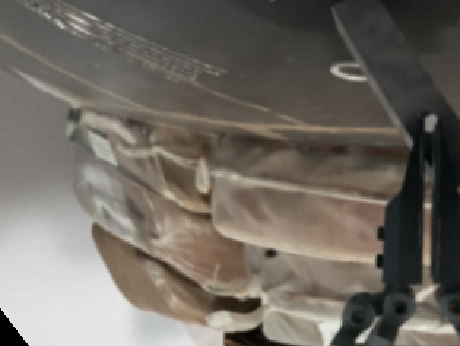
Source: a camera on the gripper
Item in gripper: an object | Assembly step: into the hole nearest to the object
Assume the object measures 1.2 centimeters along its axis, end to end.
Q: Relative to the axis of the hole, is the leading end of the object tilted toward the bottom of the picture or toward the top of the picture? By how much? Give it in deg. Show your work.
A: Leading end at (428, 125)
10 mm back along its center line: (431, 120)
If it were straight, that would be at (432, 120)
The difference has a component of 0.3 px toward the bottom of the picture
At about 2.75 px/mm, that's 0.3 / 2.75 = 0.1 mm
Its back end leans asin(0.1 / 10) = 1° that way, so its leading end points toward the top of the picture
=> 1° up
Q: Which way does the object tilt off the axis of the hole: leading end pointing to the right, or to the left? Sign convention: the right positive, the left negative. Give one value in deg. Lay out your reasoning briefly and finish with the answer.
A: Leading end at (428, 125)
10 mm back along its center line: (431, 120)
If it were straight, that would be at (432, 120)
The difference has a component of 0.5 px to the left
At about 2.83 px/mm, that's 0.5 / 2.83 = 0.2 mm
Its back end leans asin(0.2 / 10) = 1° that way, so its leading end points to the right
=> +1
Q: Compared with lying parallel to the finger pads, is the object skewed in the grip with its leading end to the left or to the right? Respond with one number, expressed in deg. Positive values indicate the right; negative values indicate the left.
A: -2
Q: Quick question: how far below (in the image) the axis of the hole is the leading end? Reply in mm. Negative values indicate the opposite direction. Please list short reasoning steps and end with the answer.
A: Leading end at (428, 125), hole at (426, 120)
Gap along the axis ≈ 3.8 mm
Pushed straight in, it lands at (427, 126)
Its miss has a component of 6.6 px toward the bottom of the picture
Scale that way ≈ 2.49 px/mm
Offset = 6.6 / 2.49 = 2.7 mm
=> +2.7
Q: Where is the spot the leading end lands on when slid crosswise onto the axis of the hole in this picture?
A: (427, 118)
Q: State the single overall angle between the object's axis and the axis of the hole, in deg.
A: 1
